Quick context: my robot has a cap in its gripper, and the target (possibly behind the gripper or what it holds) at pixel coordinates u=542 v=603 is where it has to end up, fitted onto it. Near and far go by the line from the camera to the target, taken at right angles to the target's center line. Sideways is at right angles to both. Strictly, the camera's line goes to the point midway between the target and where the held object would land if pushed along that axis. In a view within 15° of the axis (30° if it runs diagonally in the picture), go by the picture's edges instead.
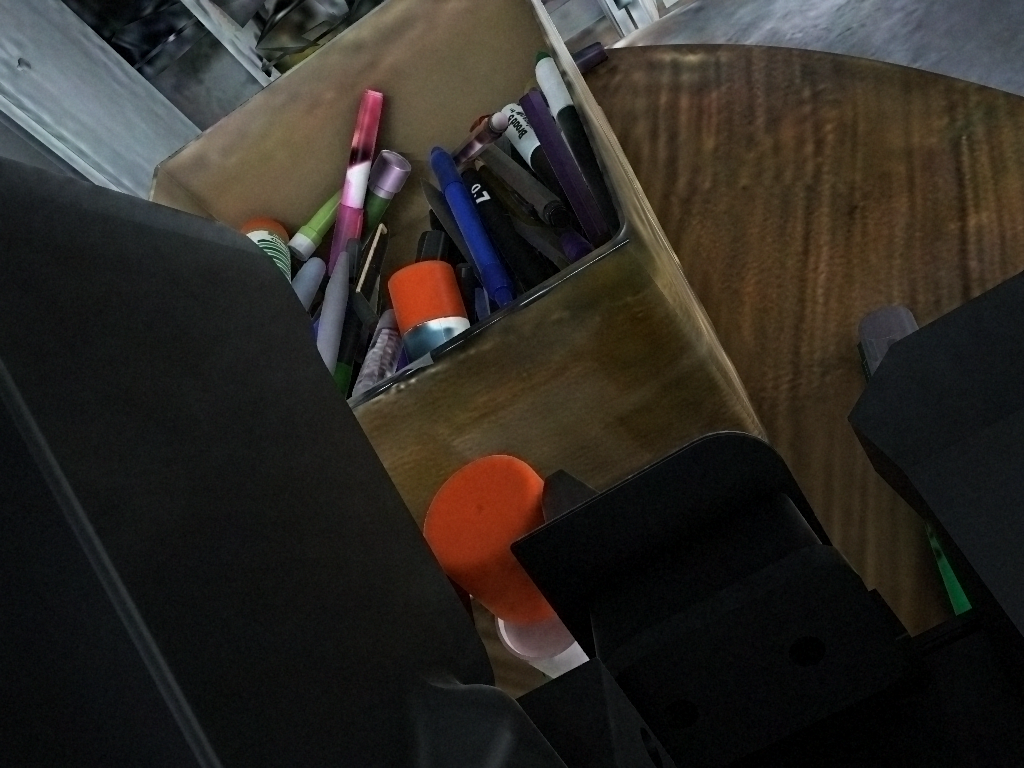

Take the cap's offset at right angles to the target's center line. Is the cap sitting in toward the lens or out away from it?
out
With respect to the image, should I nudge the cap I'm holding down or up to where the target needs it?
down
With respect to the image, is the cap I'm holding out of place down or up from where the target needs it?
up
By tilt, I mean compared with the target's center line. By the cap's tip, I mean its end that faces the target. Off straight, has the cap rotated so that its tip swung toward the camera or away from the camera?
Toward the camera
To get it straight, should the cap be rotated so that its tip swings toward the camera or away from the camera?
Away from the camera
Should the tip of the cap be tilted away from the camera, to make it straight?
Yes
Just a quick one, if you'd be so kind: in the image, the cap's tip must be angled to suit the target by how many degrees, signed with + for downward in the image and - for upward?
-4.4°
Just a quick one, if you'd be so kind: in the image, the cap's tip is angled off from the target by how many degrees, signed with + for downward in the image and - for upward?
+4.4°
